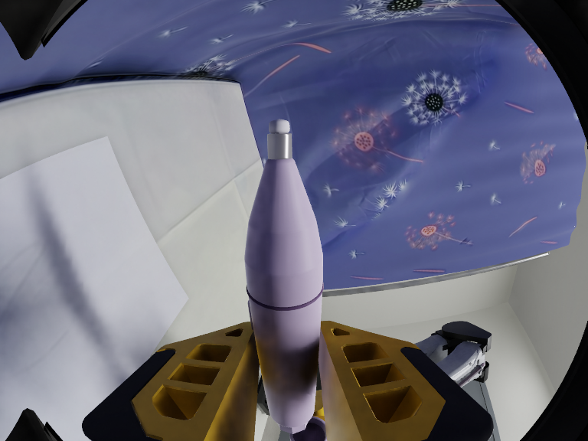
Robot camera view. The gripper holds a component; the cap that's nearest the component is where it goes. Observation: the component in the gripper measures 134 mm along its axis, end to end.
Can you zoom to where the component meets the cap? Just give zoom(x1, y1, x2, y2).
zoom(230, 311, 360, 441)
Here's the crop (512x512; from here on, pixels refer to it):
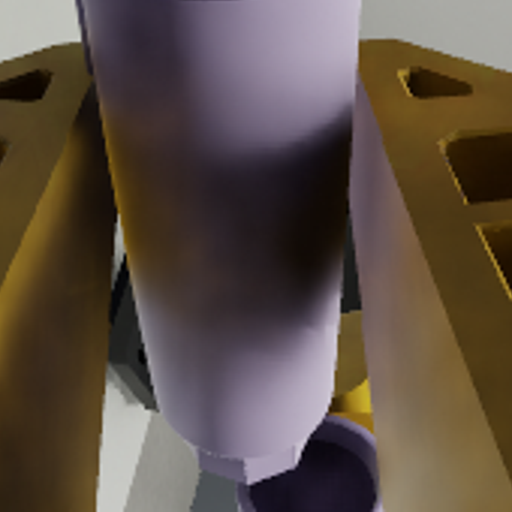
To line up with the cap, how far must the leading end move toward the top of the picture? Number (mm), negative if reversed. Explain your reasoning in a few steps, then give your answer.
Leading end at (246, 430), cap at (315, 479)
Gap along the axis ≈ 7.0 mm
Pushed straight in, it lands at (247, 442)
Its miss has a component of 38.4 px toward the top of the picture
Scale that way ≈ 6.46 px/mm
Offset = 38.4 / 6.46 = 5.9 mm
=> -5.9
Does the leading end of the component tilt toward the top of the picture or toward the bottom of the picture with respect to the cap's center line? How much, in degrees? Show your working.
Leading end at (246, 430)
50 mm back along its center line: (234, 223)
If it were straight, that would be at (235, 297)
The difference has a component of 77.0 px toward the top of the picture
At about 9.16 px/mm, that's 77.0 / 9.16 = 8.4 mm
Its rear end leans asin(8.4 / 50) = 10° that way, so its leading end points toward the bottom of the picture
=> 10° down
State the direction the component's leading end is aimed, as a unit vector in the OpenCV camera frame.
[0.02, 0.94, 0.35]
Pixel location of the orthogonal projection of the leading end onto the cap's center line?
(317, 469)
